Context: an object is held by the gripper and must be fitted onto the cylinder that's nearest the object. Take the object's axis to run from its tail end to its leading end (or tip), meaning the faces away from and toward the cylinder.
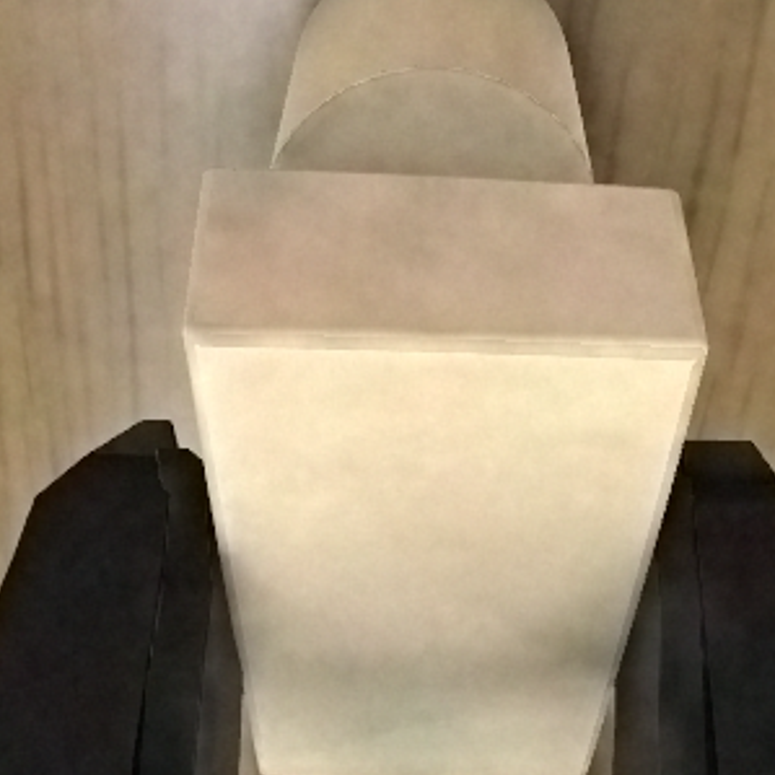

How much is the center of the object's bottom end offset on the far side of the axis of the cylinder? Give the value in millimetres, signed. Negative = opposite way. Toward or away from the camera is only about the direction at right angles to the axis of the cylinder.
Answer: 10
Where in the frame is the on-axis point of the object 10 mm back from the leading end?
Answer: [432, 570]
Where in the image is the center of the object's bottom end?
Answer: [433, 464]
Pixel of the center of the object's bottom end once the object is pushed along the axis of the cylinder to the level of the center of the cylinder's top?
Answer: [433, 316]
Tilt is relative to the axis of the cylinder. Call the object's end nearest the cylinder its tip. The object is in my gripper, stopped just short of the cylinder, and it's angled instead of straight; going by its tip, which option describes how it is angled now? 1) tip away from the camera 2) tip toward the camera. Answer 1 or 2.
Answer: 2
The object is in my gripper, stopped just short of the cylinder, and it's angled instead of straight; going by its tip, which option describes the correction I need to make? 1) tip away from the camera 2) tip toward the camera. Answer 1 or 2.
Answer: 1
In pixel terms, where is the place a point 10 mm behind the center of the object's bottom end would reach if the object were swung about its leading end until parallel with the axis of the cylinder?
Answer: [432, 555]
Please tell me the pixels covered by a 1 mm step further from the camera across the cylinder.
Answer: 9.7
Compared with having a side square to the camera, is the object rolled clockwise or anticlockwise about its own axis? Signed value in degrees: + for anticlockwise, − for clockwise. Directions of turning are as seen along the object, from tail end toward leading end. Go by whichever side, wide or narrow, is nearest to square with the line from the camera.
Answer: -1.1
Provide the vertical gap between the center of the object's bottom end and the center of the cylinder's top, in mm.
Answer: 20 mm
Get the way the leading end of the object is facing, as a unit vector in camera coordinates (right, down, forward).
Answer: [0.03, -0.79, 0.62]
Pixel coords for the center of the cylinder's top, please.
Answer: [429, 222]
